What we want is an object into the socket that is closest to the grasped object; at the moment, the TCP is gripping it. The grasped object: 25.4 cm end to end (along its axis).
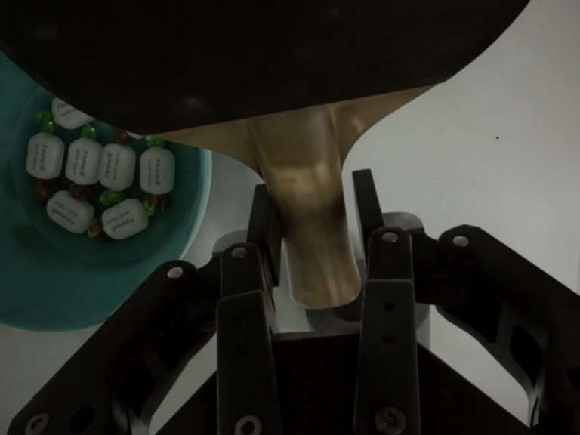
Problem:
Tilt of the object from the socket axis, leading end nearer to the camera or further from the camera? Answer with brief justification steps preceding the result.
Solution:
If it were straight, the object would be seen about 47° from end-on
It's seen about 35° from end-on
Its rear end leans 47 - 35 = 12° nearer to the camera, so its leading end points further from the camera
So: further
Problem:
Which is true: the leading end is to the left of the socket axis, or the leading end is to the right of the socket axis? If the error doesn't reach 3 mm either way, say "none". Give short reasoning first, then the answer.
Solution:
Leading end at (325, 285), socket at (365, 298)
Gap along the axis ≈ 13.1 mm
Pushed straight in, it lands at (328, 305)
Its miss has a component of 37.4 px to the left
Scale that way ≈ 2.05 px/mm
Offset = 37.4 / 2.05 = 18.2 mm
So: left
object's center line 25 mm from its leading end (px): (318, 252)
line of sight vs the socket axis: 45°
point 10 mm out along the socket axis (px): (363, 283)
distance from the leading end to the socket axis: 18.3 mm
